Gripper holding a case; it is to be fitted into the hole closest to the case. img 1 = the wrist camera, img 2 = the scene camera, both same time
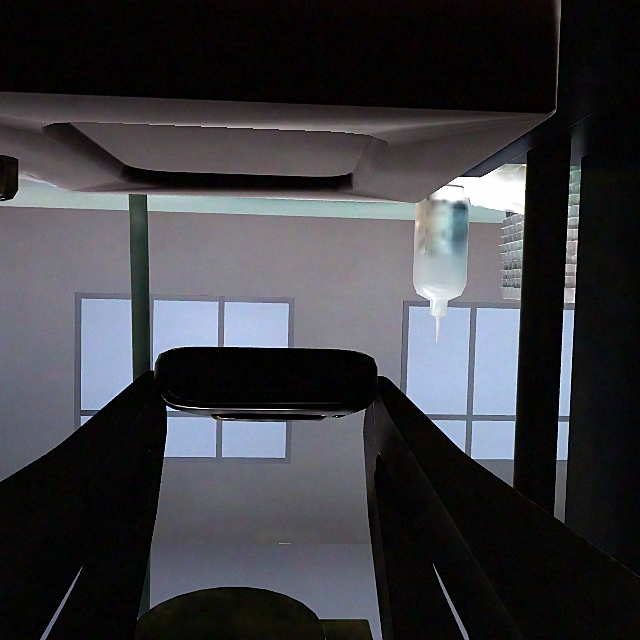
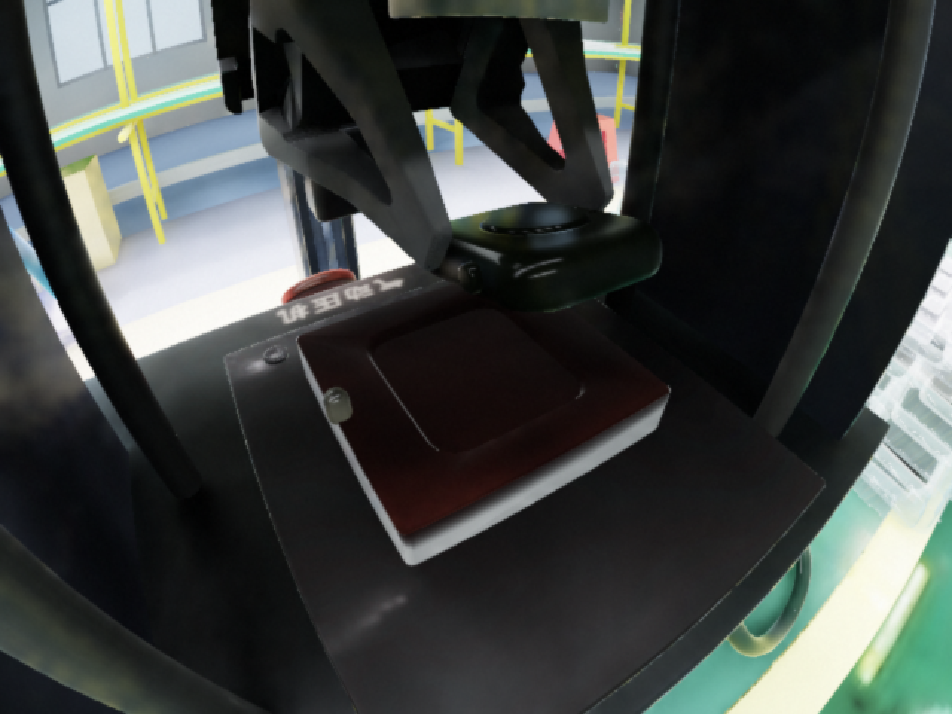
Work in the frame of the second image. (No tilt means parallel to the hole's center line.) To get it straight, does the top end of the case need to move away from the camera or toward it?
Toward

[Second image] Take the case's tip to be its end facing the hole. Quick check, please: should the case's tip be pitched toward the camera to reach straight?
No

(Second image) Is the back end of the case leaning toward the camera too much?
No

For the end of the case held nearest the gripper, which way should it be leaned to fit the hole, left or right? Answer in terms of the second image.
right

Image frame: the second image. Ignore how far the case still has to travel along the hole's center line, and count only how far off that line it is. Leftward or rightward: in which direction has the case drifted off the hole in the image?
Rightward

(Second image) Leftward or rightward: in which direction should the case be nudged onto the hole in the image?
Leftward

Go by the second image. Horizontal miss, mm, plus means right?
14.8 mm

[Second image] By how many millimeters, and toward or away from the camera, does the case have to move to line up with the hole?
9.1 mm away from the camera.
